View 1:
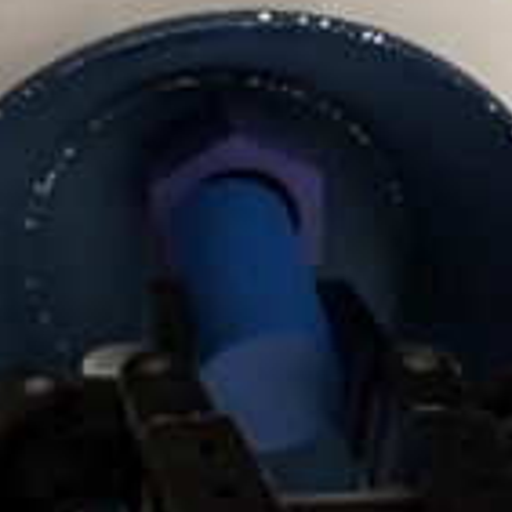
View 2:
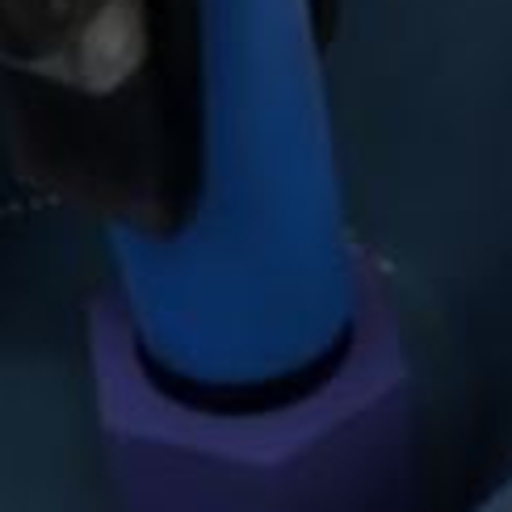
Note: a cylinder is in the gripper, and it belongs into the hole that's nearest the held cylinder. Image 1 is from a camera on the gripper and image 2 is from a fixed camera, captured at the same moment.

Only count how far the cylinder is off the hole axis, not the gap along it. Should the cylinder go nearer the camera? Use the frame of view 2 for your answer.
Yes
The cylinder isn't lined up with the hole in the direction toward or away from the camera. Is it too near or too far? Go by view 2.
Too far
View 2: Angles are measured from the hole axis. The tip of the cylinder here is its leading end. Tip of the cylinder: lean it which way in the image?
Left
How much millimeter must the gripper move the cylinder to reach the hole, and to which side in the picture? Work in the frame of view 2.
0.9 mm to the left
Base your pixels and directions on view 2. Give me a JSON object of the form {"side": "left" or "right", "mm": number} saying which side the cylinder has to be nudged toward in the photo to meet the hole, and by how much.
{"side": "left", "mm": 0.9}
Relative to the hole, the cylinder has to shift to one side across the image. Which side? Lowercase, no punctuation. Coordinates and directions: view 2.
left
